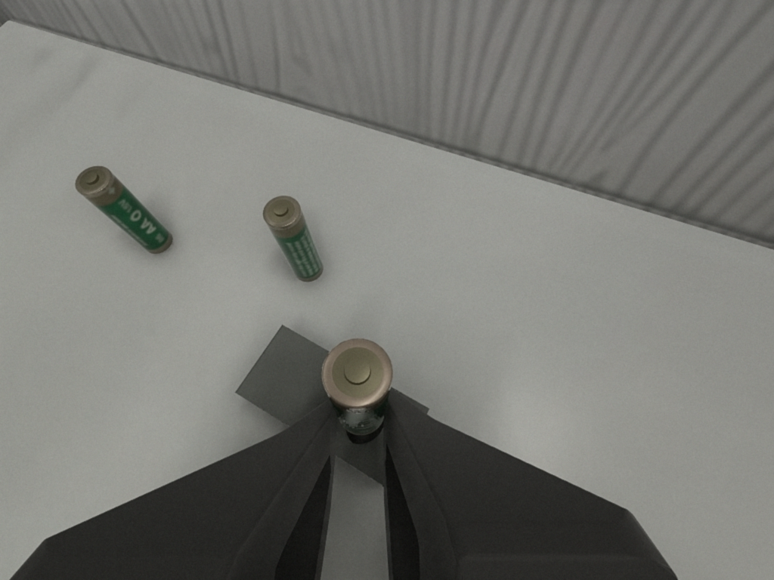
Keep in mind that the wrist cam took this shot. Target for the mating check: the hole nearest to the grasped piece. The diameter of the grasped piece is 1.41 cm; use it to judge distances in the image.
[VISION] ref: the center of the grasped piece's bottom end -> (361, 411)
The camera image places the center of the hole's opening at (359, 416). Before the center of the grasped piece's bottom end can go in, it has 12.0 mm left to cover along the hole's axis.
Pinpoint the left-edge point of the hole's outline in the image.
(333, 416)
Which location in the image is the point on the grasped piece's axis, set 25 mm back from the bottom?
(359, 395)
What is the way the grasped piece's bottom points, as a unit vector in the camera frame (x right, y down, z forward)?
[-0.04, 0.42, 0.91]
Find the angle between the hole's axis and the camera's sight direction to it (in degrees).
9
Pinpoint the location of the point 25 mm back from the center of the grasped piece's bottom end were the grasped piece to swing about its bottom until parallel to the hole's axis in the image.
(351, 397)
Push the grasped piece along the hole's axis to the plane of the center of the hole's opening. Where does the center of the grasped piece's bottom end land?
(364, 415)
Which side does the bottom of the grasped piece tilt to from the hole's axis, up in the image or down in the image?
down
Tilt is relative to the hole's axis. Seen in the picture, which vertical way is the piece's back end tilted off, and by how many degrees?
Up, 2°
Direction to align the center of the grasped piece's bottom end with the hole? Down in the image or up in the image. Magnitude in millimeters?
0.2 mm down
